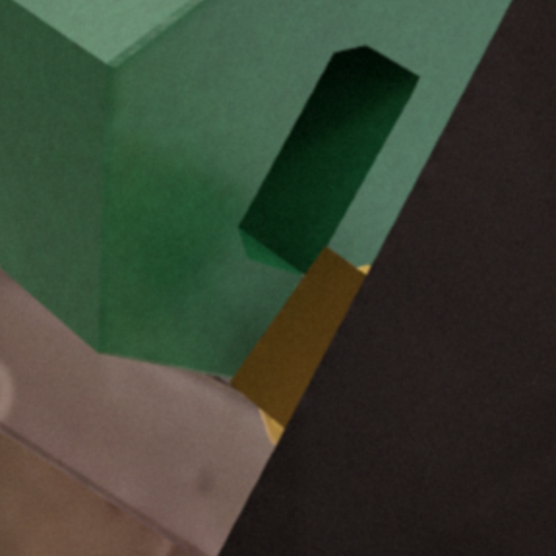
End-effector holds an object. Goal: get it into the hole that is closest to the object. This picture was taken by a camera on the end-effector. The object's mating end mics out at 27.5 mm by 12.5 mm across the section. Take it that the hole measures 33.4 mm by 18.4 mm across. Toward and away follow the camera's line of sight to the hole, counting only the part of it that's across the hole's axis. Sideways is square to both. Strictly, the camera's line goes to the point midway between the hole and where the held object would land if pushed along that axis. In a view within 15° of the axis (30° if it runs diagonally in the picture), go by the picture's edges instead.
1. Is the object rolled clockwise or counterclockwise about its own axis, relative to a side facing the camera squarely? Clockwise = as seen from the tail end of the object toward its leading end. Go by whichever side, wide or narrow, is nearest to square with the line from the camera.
Counterclockwise
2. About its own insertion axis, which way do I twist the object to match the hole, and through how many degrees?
Counterclockwise, through 9 degrees.
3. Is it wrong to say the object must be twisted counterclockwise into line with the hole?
No
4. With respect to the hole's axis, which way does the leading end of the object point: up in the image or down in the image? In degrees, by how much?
0 degrees
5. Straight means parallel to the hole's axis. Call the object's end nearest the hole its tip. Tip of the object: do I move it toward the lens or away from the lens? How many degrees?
Toward the lens, 2°
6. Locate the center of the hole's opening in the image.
(326, 161)
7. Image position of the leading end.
(303, 329)
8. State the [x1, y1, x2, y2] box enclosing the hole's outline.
[241, 48, 418, 277]
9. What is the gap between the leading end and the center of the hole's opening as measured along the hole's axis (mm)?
12 mm
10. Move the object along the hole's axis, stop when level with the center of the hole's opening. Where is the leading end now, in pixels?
(249, 288)
